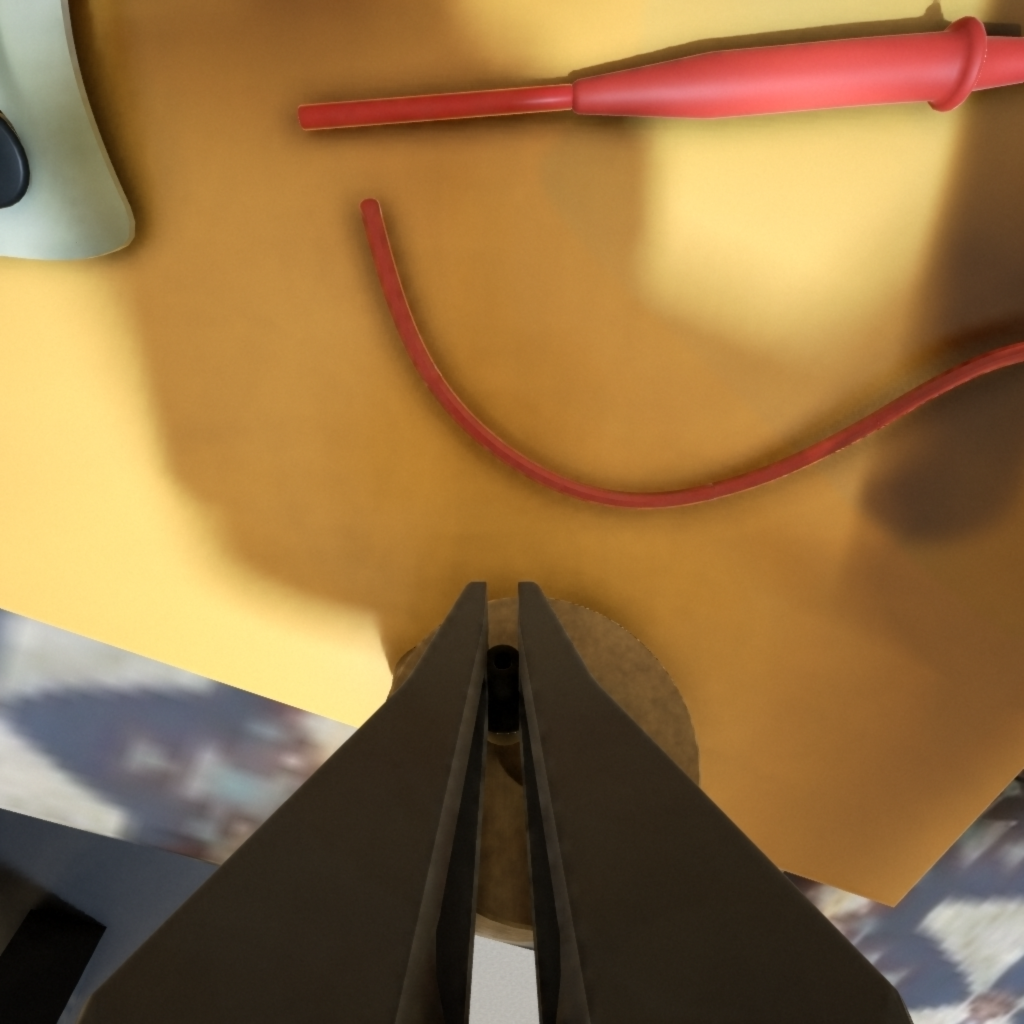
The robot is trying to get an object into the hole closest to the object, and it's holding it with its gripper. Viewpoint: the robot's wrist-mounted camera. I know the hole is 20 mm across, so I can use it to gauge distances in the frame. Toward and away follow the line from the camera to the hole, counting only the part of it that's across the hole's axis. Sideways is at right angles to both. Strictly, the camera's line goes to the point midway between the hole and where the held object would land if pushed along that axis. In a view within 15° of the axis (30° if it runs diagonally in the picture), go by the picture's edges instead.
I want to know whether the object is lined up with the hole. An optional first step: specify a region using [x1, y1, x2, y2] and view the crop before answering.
[410, 570, 700, 860]
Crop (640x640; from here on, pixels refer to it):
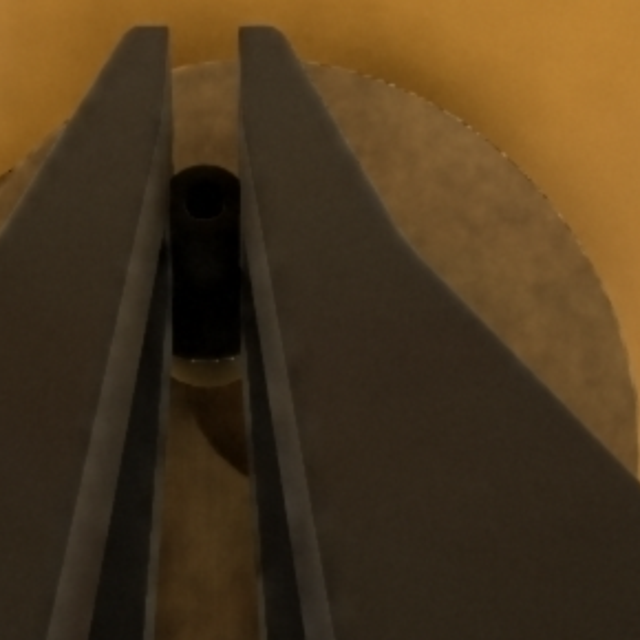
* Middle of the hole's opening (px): (297,370)
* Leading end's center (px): (208,330)
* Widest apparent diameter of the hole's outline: 241 px
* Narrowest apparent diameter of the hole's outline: 220 px
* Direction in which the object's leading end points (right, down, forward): [0.01, 0.70, 0.72]
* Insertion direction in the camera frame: [-0.16, 0.60, 0.79]
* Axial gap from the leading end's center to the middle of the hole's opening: 3 mm
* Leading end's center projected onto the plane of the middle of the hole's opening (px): (202,343)
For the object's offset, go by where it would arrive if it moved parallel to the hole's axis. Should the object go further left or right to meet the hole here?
right
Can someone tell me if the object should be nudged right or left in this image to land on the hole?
It should be nudged right.
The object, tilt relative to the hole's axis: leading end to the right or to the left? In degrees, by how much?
12 degrees right
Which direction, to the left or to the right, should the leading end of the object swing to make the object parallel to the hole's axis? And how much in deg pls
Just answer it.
12 degrees left
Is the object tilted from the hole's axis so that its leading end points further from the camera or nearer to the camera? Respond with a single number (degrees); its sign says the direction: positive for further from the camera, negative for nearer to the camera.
-2
